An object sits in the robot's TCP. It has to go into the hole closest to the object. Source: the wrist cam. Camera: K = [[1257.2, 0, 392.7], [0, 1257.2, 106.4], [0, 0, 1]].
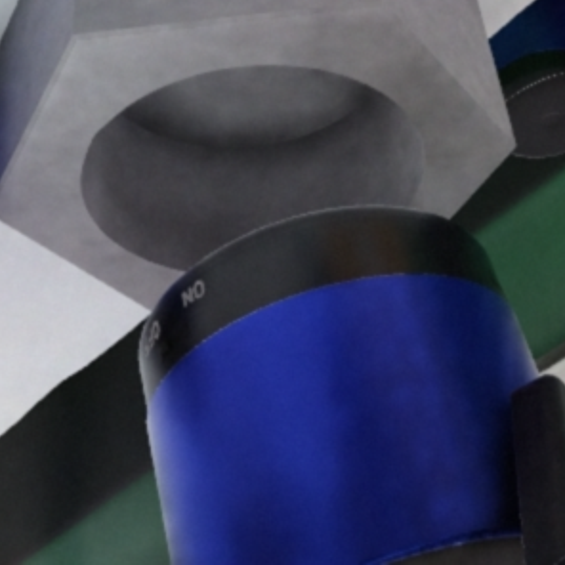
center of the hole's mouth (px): (255, 180)
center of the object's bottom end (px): (313, 298)
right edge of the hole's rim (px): (425, 161)
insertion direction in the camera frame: [-0.14, -0.76, 0.64]
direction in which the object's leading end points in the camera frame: [-0.28, -0.75, 0.60]
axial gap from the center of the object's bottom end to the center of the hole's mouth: 2.6 cm
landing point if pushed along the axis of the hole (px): (298, 174)
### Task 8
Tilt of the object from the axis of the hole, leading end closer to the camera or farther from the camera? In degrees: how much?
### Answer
1.3° closer
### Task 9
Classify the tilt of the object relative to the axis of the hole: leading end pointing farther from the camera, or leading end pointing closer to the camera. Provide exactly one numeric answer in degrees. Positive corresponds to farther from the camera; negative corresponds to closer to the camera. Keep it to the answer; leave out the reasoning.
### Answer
-1.3
